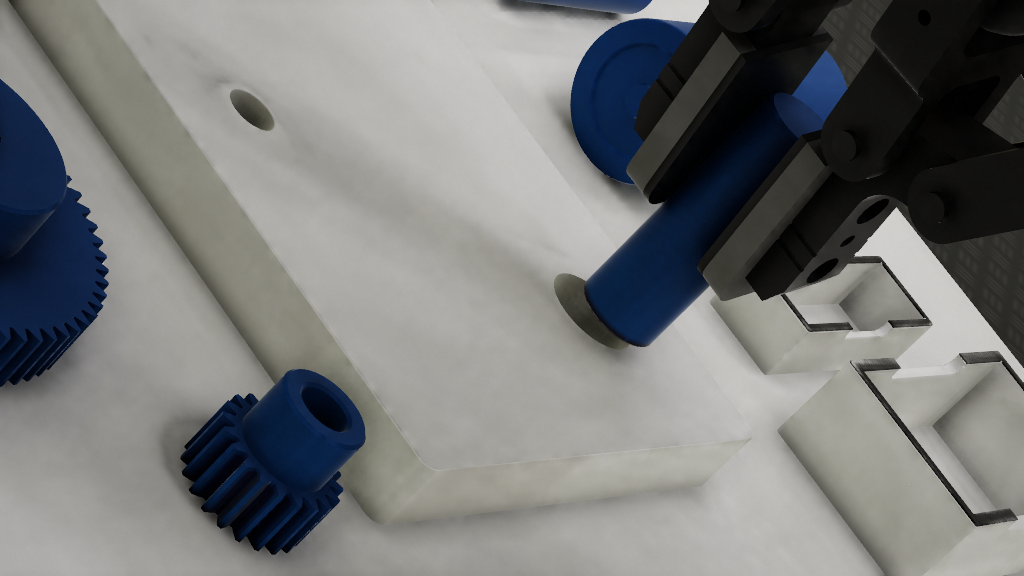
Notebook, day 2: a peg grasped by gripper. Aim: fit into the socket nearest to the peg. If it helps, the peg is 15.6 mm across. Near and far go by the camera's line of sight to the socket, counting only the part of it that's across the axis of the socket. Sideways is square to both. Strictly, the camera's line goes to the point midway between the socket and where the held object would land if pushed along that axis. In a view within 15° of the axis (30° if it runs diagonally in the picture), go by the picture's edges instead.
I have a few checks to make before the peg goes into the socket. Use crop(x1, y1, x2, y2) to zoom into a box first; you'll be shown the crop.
crop(420, 80, 860, 520)
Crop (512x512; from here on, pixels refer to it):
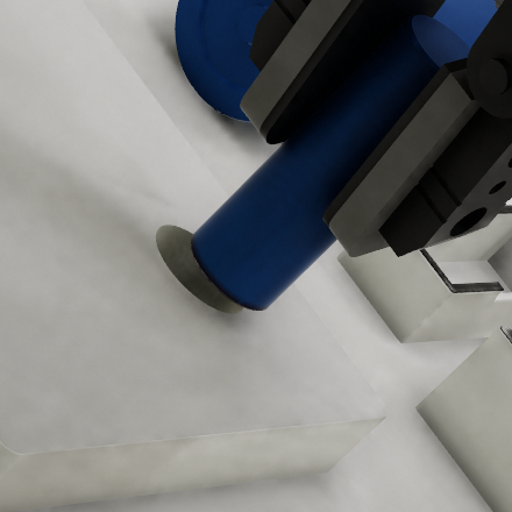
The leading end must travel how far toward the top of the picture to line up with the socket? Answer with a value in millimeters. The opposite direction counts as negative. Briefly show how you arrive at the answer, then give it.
Leading end at (228, 272), socket at (200, 268)
Gap along the axis ≈ 4.1 mm
Pushed straight in, it lands at (211, 290)
Its miss has a component of 22.6 px toward the bottom of the picture
Scale that way ≈ 6.72 px/mm
Offset = 22.6 / 6.72 = 3.4 mm
So: 3.4
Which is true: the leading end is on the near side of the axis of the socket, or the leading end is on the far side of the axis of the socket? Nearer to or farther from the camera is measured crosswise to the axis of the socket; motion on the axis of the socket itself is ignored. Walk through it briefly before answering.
Leading end at (228, 272), socket at (200, 268)
Gap along the axis ≈ 4.1 mm
Pushed straight in, it lands at (211, 290)
Its miss has a component of 8.1 px to the near side
Scale that way ≈ 2.69 px/mm
Offset = 8.1 / 2.69 = 3.0 mm
So: near side
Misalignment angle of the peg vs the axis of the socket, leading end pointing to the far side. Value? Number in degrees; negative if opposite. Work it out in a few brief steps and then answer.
If it were straight, the peg would be seen about 67° from end-on
It's seen about 65° from end-on
Its tail end leans 67 - 65 = 2° to the near side, so its leading end points to the far side
So: 2
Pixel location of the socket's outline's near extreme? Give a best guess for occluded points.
(184, 285)
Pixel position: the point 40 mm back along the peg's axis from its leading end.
(408, 94)
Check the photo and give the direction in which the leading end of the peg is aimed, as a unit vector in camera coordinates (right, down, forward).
[-0.63, 0.64, 0.43]
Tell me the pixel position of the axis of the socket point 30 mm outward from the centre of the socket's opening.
(333, 135)
